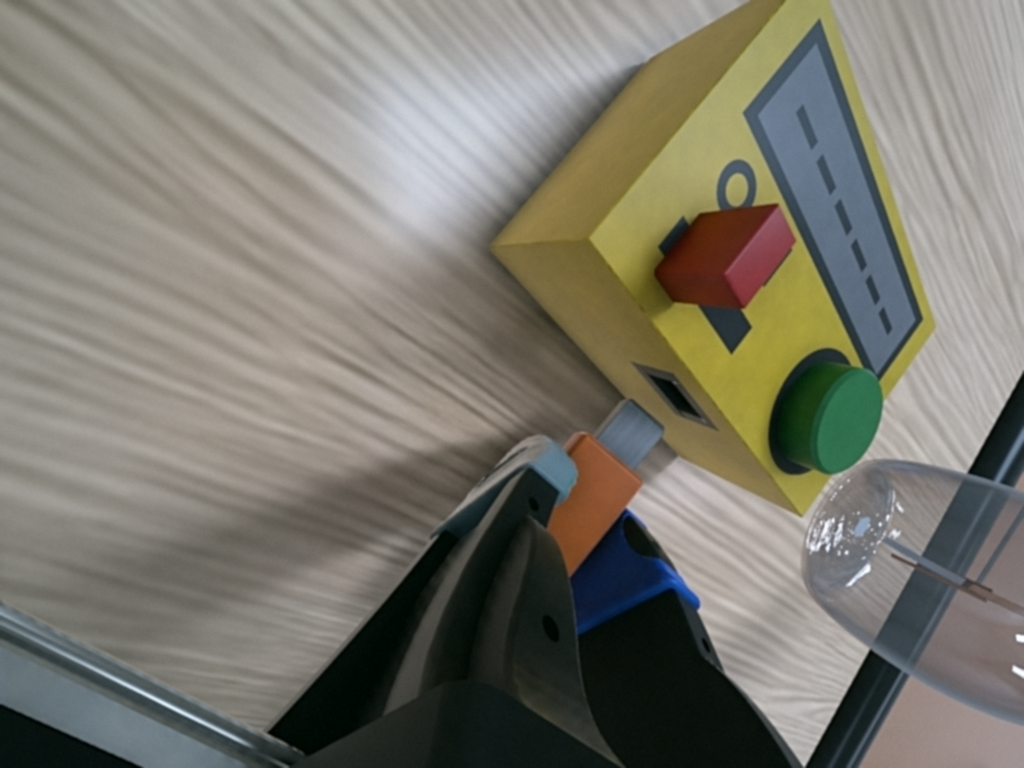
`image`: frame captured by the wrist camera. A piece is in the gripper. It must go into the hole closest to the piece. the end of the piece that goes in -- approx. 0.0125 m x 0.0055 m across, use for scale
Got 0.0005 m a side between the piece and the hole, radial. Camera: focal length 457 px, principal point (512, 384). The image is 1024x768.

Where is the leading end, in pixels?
(645, 412)
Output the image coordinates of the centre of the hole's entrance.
(674, 396)
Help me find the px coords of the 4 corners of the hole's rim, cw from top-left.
(649, 375), (671, 382), (700, 416), (677, 408)
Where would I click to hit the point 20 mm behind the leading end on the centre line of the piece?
(596, 472)
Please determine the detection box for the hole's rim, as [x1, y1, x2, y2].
[649, 375, 700, 416]
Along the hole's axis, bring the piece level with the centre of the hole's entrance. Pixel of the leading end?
(661, 391)
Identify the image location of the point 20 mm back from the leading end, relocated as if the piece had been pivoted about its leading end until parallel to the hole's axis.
(598, 474)
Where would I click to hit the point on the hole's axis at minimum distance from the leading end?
(657, 417)
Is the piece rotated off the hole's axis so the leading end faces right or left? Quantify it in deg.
1.7° right
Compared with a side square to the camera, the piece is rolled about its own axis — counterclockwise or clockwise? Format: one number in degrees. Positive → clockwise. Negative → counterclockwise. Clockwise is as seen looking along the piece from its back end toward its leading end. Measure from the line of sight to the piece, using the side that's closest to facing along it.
16.6
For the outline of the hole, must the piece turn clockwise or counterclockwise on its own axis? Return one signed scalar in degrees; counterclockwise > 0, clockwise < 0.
-26.5
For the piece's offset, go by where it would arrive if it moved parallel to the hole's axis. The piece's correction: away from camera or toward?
Toward the camera.
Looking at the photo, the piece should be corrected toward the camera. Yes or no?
Yes
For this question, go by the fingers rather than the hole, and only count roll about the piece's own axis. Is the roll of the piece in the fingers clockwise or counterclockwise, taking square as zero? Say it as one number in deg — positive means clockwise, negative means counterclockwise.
-14.2
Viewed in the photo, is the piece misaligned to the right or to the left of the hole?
Left
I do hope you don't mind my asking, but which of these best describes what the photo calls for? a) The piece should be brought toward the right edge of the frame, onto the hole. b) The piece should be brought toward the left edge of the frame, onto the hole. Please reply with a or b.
a
